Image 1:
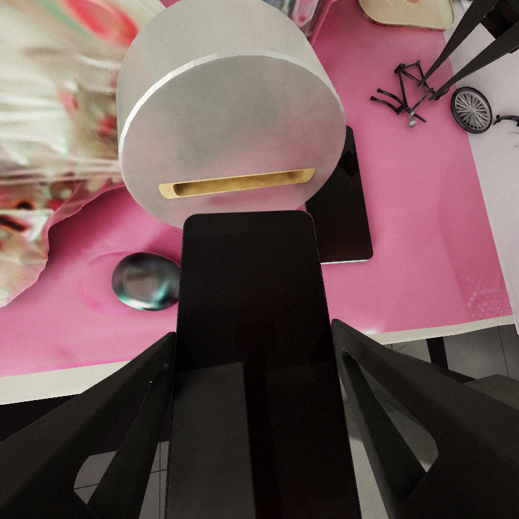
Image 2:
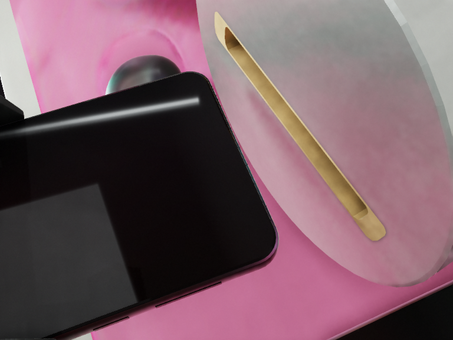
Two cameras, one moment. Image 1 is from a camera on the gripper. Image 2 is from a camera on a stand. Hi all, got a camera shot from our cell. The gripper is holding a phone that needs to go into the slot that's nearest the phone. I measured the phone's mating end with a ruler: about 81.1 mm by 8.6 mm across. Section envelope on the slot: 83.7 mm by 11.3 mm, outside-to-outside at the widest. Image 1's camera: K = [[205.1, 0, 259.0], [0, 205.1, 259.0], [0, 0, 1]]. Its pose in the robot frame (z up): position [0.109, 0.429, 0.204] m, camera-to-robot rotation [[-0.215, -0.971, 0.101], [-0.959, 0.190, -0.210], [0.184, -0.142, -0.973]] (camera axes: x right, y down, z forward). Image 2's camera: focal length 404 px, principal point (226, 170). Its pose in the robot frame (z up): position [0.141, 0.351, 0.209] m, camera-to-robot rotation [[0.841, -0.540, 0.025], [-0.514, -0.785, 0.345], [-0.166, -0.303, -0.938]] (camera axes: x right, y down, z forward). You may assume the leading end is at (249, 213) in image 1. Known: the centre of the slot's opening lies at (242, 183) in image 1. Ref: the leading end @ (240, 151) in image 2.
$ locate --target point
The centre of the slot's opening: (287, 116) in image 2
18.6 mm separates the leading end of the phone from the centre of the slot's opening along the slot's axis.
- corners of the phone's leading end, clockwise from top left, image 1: (190, 212), (306, 208), (303, 214), (194, 218)
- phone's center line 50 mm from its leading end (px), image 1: (252, 290)
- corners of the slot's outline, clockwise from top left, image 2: (225, 24), (370, 211), (358, 222), (224, 45)
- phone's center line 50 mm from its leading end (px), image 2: (100, 197)
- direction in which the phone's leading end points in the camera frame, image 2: [0.94, -0.31, 0.13]
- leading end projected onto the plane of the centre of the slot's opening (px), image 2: (284, 128)
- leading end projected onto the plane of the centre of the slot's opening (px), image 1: (242, 190)
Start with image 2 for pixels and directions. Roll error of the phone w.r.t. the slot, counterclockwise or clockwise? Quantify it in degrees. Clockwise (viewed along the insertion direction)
counterclockwise, 7°
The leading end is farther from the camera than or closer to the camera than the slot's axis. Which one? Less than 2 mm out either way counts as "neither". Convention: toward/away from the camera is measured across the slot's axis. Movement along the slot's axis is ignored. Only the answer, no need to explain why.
farther
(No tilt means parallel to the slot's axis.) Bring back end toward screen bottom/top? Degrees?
Toward screen bottom, 10°
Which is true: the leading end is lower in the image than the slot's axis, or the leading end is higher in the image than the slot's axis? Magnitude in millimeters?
lower, 3 mm
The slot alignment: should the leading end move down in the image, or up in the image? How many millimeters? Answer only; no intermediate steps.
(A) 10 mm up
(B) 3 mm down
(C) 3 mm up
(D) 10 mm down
C
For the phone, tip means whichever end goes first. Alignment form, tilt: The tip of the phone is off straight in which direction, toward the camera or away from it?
The tip is off straight by 6° toward the camera.
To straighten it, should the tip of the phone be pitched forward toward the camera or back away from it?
The tip should be pitched back away from the camera.
